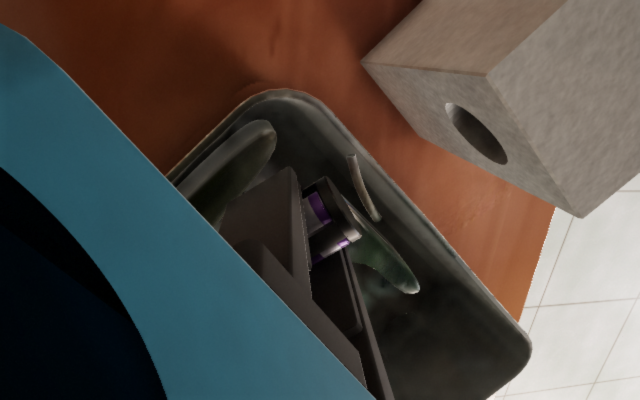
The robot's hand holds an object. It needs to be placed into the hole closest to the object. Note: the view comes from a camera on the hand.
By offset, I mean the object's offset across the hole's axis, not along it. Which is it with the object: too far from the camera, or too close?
Too close to the camera, 2.8 mm.

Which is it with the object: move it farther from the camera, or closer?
Move it farther from the camera, 2.8 mm.

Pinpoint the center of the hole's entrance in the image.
(475, 134)

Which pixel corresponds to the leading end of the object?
(344, 205)

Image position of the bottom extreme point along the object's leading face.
(362, 236)

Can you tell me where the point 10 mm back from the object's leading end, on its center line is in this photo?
(316, 222)

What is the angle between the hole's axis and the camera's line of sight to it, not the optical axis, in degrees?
75

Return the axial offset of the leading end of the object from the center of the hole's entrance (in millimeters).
42.4

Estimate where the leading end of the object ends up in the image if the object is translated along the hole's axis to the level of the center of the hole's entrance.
(452, 107)

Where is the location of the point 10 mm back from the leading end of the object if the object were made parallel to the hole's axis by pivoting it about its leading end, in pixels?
(320, 227)
